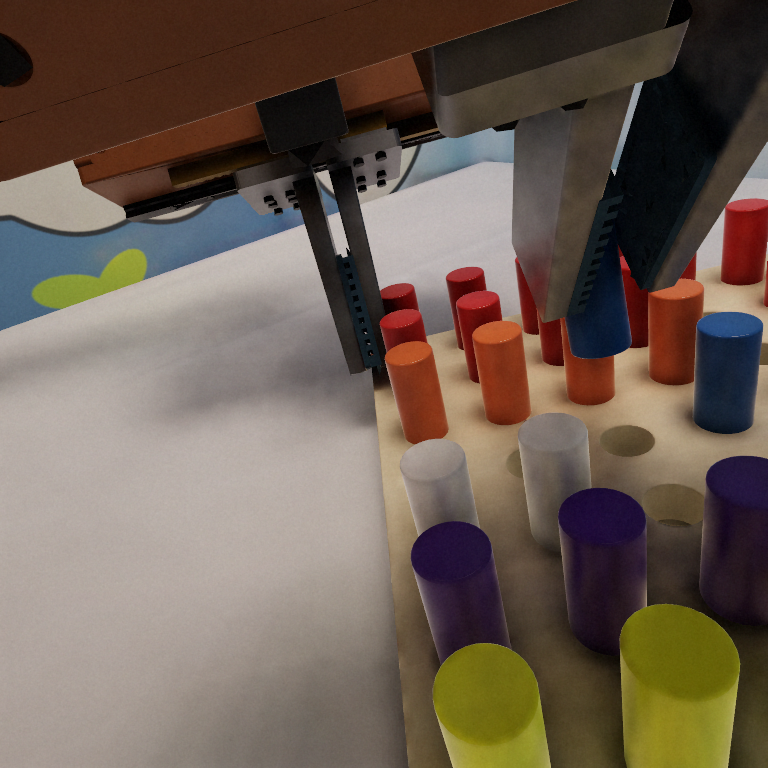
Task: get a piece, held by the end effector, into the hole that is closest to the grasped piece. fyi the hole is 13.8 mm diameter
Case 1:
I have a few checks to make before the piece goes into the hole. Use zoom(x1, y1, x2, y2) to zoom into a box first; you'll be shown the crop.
zoom(448, 160, 768, 480)
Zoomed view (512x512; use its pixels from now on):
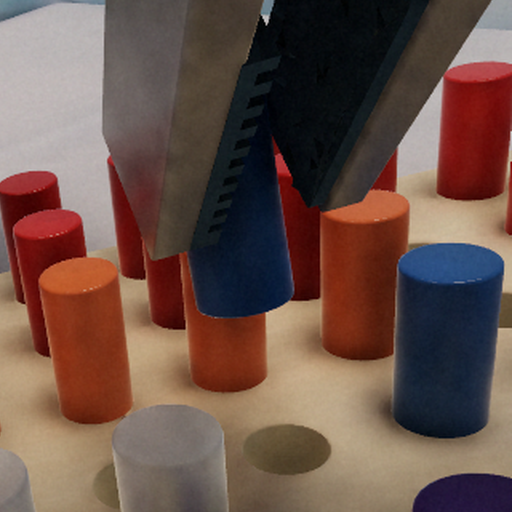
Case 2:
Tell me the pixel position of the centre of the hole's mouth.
(285,447)
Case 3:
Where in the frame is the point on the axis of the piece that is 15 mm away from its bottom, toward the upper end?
(229,208)
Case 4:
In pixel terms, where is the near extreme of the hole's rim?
(287,473)
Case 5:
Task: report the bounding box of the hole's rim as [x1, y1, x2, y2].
[242, 423, 330, 473]
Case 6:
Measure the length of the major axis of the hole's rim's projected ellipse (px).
88 px
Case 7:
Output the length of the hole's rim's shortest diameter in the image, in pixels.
50 px
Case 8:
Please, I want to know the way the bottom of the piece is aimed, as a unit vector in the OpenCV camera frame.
[0.28, 0.91, 0.32]
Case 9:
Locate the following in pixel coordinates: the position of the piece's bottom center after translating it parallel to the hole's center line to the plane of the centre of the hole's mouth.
(252,457)
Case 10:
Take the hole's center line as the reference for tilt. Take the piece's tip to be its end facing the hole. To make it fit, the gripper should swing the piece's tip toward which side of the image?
Left
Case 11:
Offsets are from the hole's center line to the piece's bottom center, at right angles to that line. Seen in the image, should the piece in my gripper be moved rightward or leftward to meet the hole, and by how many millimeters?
Rightward, 5.3 mm
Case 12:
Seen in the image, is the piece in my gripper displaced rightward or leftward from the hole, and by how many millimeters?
Leftward, 5.3 mm
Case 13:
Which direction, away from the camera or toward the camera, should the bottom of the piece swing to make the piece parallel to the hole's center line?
Away
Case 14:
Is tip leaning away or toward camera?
toward
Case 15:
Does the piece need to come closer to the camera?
No.
